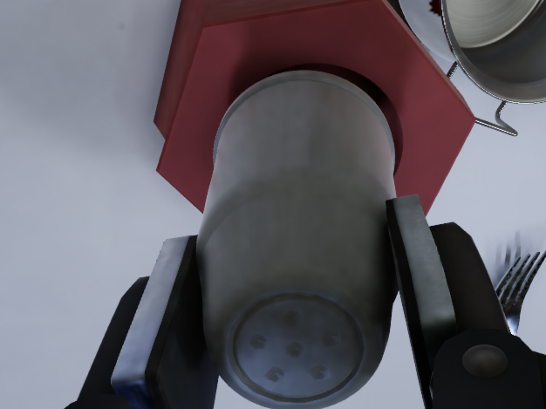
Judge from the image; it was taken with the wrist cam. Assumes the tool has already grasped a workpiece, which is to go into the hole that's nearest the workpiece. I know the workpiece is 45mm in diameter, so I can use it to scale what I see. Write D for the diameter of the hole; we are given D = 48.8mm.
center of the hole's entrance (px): (315, 146)
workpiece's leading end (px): (304, 153)
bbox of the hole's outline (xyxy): [225, 63, 402, 220]
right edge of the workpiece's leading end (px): (392, 152)
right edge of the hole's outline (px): (403, 144)
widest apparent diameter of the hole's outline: 177 px
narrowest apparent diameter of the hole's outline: 156 px
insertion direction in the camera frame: [-0.04, -0.41, 0.91]
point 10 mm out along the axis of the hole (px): (315, 164)
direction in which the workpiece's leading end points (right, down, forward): [-0.02, -0.35, 0.94]
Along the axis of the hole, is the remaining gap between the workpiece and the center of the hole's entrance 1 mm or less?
no
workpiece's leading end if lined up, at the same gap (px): (315, 168)
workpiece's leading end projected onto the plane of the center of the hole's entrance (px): (304, 132)
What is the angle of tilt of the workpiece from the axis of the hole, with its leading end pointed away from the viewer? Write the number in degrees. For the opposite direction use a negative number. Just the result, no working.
4
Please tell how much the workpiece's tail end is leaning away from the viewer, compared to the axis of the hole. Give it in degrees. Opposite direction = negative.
-4
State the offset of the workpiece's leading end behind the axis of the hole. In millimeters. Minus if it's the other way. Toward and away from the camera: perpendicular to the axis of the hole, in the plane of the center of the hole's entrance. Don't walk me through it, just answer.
-4.5
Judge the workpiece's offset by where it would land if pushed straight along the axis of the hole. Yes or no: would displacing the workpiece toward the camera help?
No
